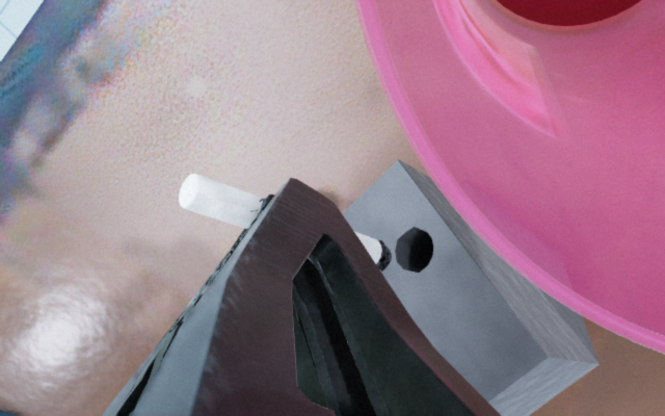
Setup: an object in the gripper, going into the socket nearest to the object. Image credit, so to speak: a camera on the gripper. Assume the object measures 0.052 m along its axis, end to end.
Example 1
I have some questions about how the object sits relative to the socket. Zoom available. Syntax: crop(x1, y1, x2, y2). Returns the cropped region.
crop(320, 180, 450, 310)
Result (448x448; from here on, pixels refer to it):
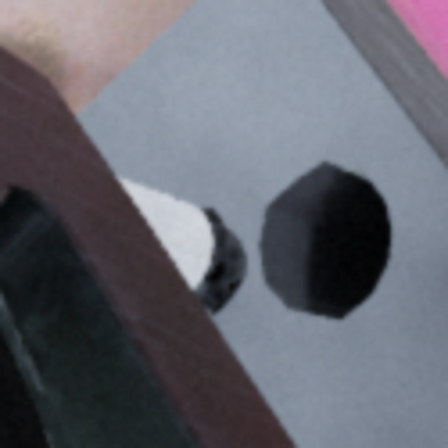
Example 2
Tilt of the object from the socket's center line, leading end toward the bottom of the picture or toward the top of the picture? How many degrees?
0°
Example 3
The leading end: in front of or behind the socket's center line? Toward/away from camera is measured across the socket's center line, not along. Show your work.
Leading end at (233, 273), socket at (328, 240)
Gap along the axis ≈ 16.0 mm
Pushed straight in, it lands at (345, 309)
Its miss has a component of 39.2 px toward the viewer
Scale that way ≈ 12.19 px/mm
Offset = 39.2 / 12.19 = 3.2 mm
So: in front
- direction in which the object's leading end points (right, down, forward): [0.74, 0.28, 0.61]
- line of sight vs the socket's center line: 30°
